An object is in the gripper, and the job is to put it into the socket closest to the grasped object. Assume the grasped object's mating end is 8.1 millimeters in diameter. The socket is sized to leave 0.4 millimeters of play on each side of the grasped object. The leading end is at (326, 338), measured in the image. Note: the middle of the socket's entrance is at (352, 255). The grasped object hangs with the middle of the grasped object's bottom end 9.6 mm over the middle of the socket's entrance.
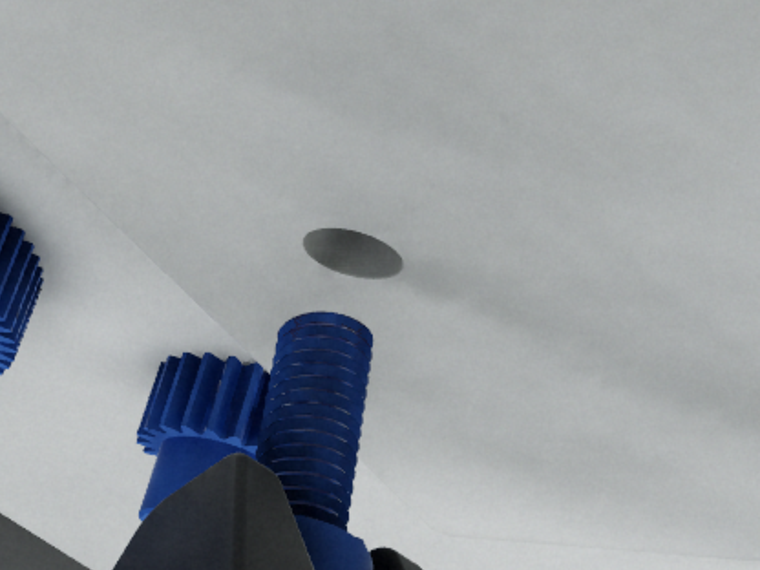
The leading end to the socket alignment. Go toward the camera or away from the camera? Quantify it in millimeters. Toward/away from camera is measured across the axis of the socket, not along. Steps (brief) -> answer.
Leading end at (326, 338), socket at (352, 255)
Gap along the axis ≈ 9.6 mm
Pushed straight in, it lands at (354, 240)
Its miss has a component of 14.2 px toward the camera
Scale that way ≈ 4.91 px/mm
Offset = 14.2 / 4.91 = 2.9 mm
=> 2.9 mm away

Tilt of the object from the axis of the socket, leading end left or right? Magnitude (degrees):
6 deg left

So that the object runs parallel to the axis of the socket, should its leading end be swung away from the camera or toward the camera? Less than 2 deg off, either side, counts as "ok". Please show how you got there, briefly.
If it were straight, the object would be seen about 68° from end-on
It's seen about 55° from end-on
Its back end leans 68 - 55 = 13° toward the camera, so its leading end points away from the camera
=> Toward
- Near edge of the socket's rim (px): (358, 233)
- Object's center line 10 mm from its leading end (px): (309, 439)
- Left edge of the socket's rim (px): (303, 241)
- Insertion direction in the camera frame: [0.19, -0.86, 0.47]
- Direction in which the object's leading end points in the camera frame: [0.05, -0.77, 0.64]
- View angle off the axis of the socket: 65 deg
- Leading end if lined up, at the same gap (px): (325, 351)
